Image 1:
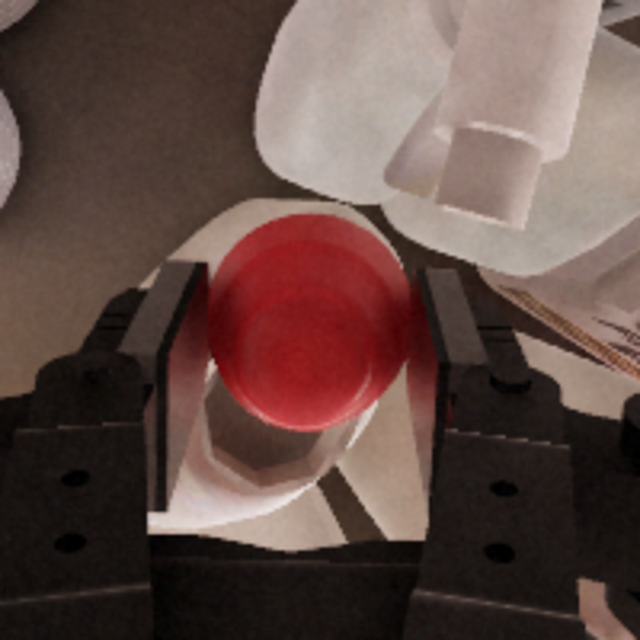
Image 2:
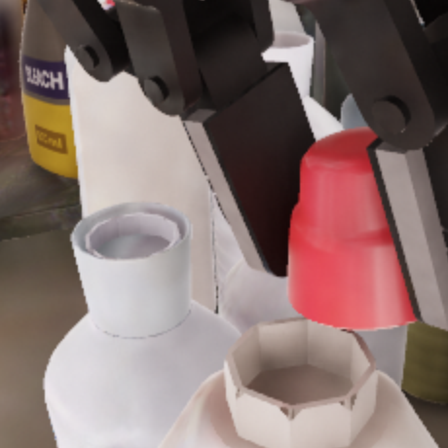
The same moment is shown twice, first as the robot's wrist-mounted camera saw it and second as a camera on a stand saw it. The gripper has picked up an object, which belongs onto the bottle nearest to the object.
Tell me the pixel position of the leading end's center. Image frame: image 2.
(378, 281)
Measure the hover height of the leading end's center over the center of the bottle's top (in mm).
10.0 mm
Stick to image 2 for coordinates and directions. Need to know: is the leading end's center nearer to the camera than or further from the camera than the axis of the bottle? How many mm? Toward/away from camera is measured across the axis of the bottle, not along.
further, 11.8 mm
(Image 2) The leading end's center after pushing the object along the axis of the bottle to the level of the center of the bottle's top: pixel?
(375, 323)
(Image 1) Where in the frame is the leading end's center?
(310, 317)
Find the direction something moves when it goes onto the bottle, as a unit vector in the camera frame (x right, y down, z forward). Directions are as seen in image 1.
[-0.20, 0.08, 0.98]
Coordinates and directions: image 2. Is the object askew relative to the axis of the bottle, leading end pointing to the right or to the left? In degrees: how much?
right, 10 deg
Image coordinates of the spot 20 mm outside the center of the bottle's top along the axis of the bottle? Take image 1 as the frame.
(291, 442)
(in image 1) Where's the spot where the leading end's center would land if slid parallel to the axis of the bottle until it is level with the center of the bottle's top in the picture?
(301, 309)
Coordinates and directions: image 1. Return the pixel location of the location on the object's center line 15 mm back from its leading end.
(307, 336)
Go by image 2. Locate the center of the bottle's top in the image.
(300, 358)
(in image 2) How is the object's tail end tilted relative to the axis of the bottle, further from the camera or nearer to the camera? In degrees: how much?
further, 3 deg
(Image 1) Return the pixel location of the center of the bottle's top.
(276, 412)
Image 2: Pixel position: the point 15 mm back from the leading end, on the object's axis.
(368, 210)
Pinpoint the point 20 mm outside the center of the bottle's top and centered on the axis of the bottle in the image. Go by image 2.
(301, 266)
